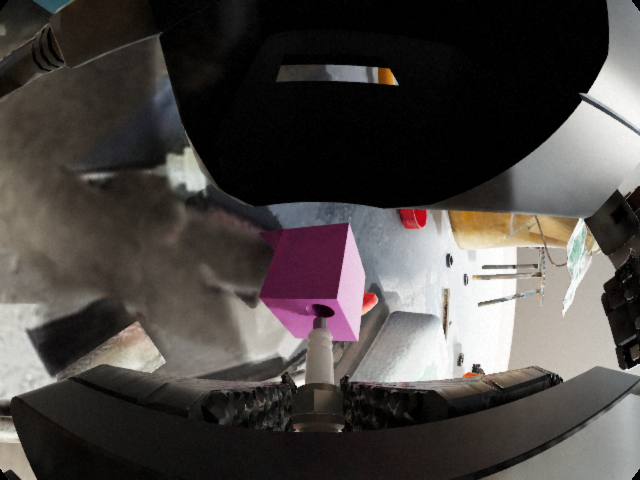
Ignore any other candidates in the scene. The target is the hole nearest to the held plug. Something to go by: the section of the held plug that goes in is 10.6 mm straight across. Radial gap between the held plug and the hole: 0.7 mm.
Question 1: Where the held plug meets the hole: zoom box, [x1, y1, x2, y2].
[240, 240, 390, 390]
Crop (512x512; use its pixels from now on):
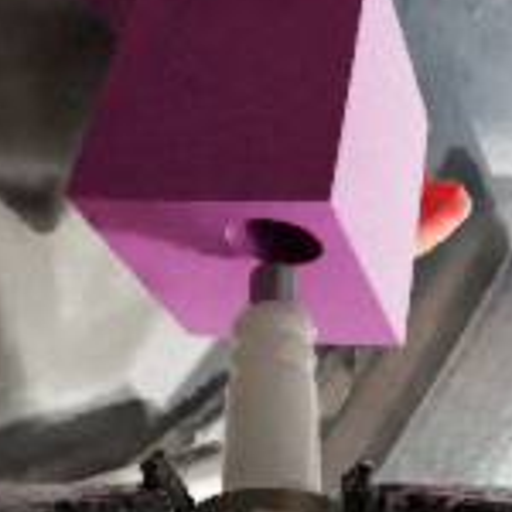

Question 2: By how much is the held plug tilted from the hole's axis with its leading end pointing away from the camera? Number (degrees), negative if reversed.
9

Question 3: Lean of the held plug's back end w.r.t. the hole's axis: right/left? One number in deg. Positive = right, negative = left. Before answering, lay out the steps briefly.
Leading end at (273, 272)
30 mm back along its center line: (269, 495)
If it were straight, that would be at (225, 501)
The difference has a component of 41.6 px right
At about 9.1 px/mm, that's 41.6 / 9.1 = 4.6 mm
Its back end leans asin(4.6 / 30) = 9° that way, so its leading end points left
Answer: 9

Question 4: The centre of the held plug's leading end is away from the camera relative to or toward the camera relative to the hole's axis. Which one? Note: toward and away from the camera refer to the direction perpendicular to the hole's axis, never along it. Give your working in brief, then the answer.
Leading end at (273, 272), hole at (274, 243)
Gap along the axis ≈ 1.9 mm
Pushed straight in, it lands at (275, 259)
Its miss has a component of 15.5 px away from the camera
Scale that way ≈ 3.49 px/mm
Offset = 15.5 / 3.49 = 4.4 mm
Answer: away

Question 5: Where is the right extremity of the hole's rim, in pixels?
(323, 252)

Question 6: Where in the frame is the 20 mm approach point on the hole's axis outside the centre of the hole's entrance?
(242, 394)

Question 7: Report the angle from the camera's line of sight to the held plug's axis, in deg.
56°

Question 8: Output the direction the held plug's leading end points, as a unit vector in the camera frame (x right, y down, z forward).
[0.01, -0.64, 0.77]
